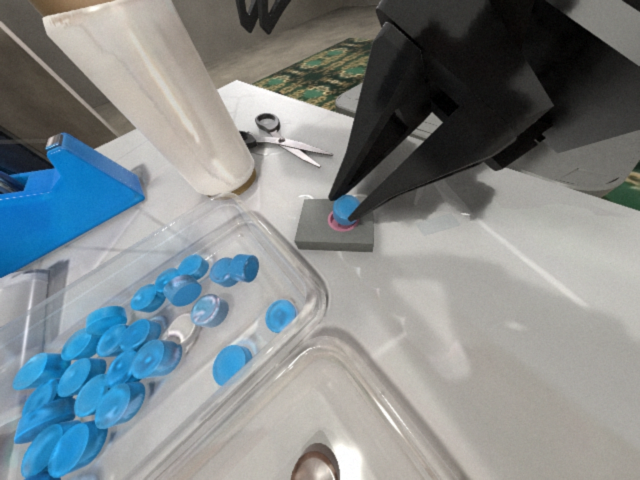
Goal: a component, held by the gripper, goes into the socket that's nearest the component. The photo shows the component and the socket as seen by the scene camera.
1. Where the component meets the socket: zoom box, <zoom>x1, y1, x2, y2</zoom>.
<zoom>320, 170, 420, 270</zoom>
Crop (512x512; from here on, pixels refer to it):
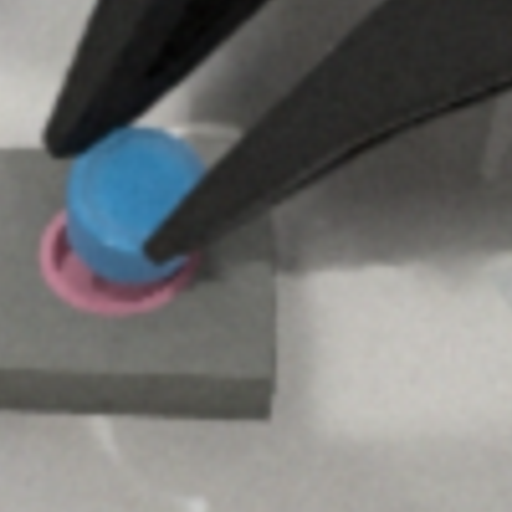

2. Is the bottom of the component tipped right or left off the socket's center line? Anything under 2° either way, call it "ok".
left

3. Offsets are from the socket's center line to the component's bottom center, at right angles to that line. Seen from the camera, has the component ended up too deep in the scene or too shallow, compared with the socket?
Too deep

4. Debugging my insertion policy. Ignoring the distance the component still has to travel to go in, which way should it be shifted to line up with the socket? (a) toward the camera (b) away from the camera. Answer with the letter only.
a

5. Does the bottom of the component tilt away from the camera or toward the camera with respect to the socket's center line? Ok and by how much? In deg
away, 14°

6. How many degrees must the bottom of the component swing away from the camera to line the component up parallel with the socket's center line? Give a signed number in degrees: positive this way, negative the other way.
-14
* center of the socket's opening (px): x=119, y=249
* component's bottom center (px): x=130, y=225
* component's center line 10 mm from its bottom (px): x=139, y=192
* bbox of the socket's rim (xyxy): [52, 198, 188, 303]
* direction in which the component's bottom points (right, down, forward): [0.01, 0.32, 0.95]
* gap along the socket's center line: 3 mm
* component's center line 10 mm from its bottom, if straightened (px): x=127, y=178
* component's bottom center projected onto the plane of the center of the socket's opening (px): x=131, y=238
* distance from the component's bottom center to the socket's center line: 3 mm
